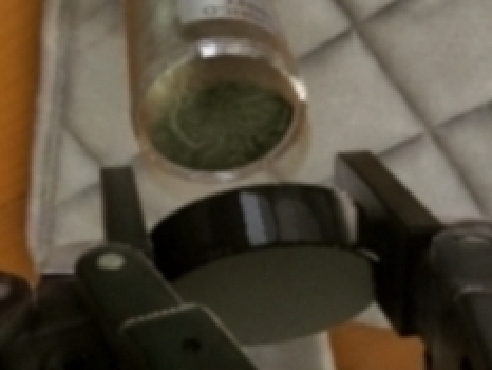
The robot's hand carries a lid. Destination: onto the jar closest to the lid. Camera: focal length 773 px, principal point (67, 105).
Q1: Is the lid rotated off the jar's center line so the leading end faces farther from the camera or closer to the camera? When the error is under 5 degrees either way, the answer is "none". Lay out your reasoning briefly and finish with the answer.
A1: Leading end at (252, 244)
10 mm back along its center line: (262, 291)
If it were straight, that would be at (260, 283)
The difference has a component of 9.1 px farther from the camera
At about 3.49 px/mm, that's 9.1 / 3.49 = 2.6 mm
Its back end leans asin(2.6 / 10) = 15° that way, so its leading end points closer to the camera
=> Closer
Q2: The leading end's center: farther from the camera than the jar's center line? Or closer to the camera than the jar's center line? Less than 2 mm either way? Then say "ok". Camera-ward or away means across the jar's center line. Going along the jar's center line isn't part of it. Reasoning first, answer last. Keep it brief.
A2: Leading end at (252, 244), jar at (224, 148)
Gap along the axis ≈ 34.7 mm
Pushed straight on, it lands at (227, 135)
Its miss has a component of 12.4 px closer to the camera
Scale that way ≈ 3.26 px/mm
Offset = 12.4 / 3.26 = 3.8 mm
=> Closer
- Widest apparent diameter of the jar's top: 173 px
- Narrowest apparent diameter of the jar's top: 130 px
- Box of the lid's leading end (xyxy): [138, 181, 368, 295]
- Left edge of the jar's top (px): (141, 164)
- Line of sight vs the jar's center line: 41 degrees
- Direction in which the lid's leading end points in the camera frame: [-0.05, -0.77, 0.63]
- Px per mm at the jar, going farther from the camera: 3.2
